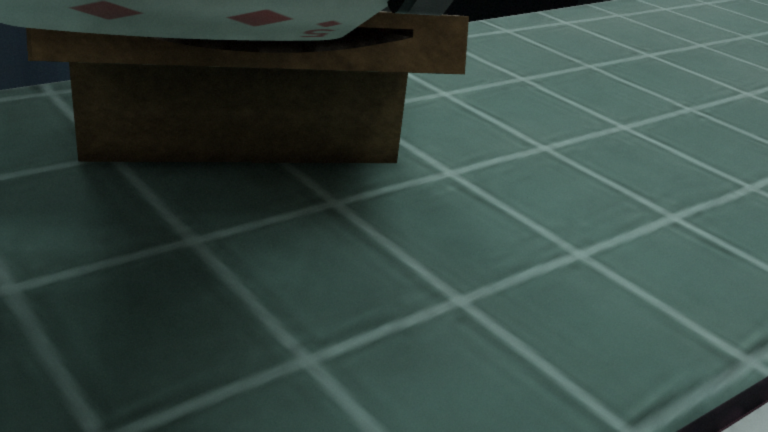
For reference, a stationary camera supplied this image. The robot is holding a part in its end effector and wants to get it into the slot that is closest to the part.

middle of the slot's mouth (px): (261, 37)
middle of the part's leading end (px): (179, 34)
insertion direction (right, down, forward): [-0.22, -0.25, 0.94]
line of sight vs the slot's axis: 4.7°
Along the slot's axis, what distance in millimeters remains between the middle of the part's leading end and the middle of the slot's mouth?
Can't tell exactly when looking along the axis: roughly 9 to 27 mm. A look from the side would settle it.
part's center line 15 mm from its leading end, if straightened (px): (176, 38)
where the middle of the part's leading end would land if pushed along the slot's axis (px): (181, 31)
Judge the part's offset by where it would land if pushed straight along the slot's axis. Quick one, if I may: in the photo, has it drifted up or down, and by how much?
Up, 1 mm
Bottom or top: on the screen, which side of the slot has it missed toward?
top
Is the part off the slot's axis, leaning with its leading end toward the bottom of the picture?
yes
